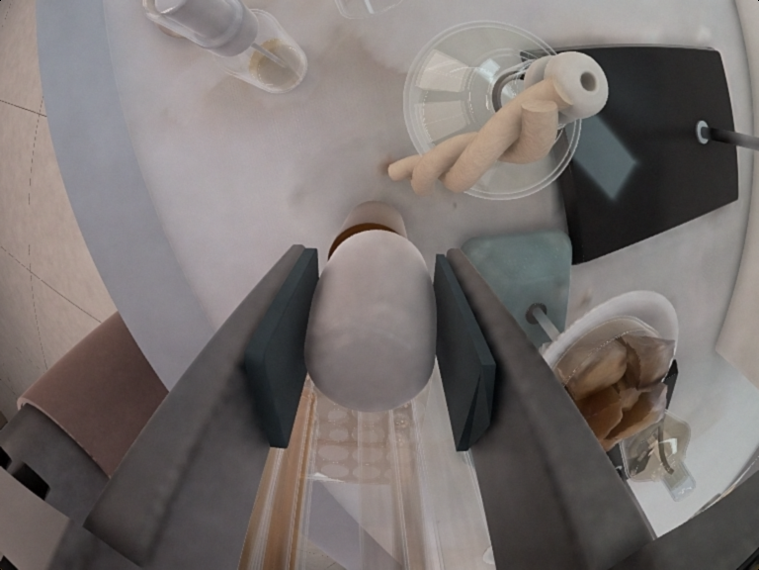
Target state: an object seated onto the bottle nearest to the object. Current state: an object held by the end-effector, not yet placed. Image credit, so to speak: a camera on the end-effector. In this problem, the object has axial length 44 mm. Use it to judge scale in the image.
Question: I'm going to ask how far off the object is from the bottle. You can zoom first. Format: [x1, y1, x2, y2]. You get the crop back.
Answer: [180, 110, 510, 440]
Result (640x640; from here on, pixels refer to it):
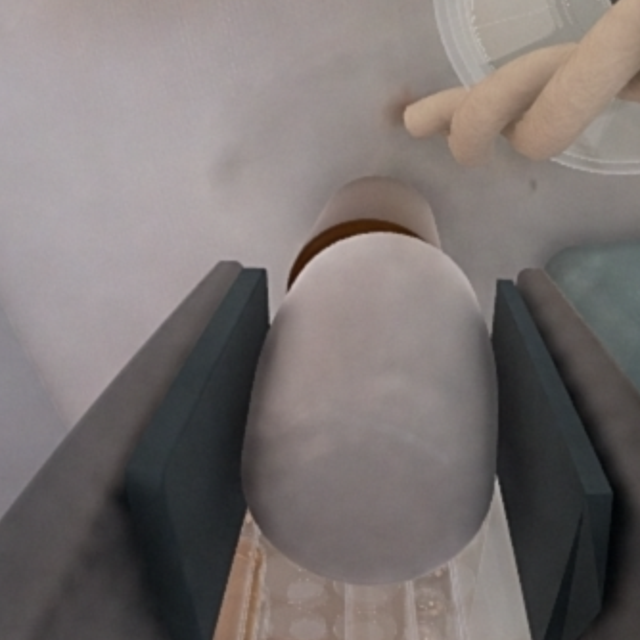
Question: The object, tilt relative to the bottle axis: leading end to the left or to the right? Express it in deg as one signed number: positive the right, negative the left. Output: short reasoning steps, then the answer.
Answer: Leading end at (382, 327)
30 mm back along its center line: (372, 433)
If it were straight, that would be at (380, 434)
The difference has a component of 8.1 px to the left
At about 9.35 px/mm, that's 8.1 / 9.35 = 0.9 mm
Its tail end leans asin(0.9 / 30) = 2° that way, so its leading end points to the right
Answer: 2
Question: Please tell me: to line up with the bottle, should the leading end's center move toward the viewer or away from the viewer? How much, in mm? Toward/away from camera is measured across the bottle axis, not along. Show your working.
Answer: Leading end at (382, 327), bottle at (369, 305)
Gap along the axis ≈ 23.6 mm
Pushed straight on, it lands at (383, 279)
Its miss has a component of 26.7 px toward the viewer
Scale that way ≈ 5.08 px/mm
Offset = 26.7 / 5.08 = 5.3 mm
Answer: Away, 5.3 mm
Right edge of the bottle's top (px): (448, 309)
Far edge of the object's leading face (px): (377, 413)
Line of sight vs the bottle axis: 20 deg
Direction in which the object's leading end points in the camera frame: [0.03, -0.39, 0.92]
